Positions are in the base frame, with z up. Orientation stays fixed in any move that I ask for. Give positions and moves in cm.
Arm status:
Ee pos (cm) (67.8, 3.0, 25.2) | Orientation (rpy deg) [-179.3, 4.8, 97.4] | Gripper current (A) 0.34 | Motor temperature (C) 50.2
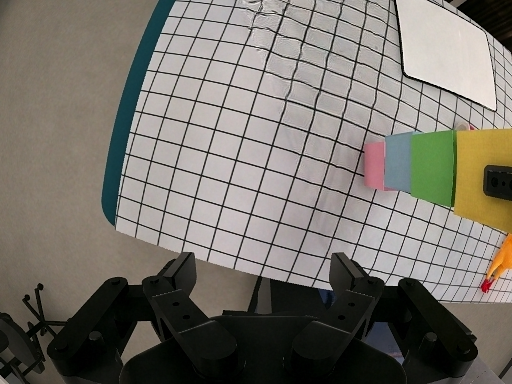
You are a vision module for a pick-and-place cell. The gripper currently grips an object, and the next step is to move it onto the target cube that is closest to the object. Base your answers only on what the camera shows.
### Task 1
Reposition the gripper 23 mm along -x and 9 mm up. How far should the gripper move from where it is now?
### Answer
(-2.3, 0.0, 0.9)

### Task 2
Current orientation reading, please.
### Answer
[-179.3, 4.8, 97.4]
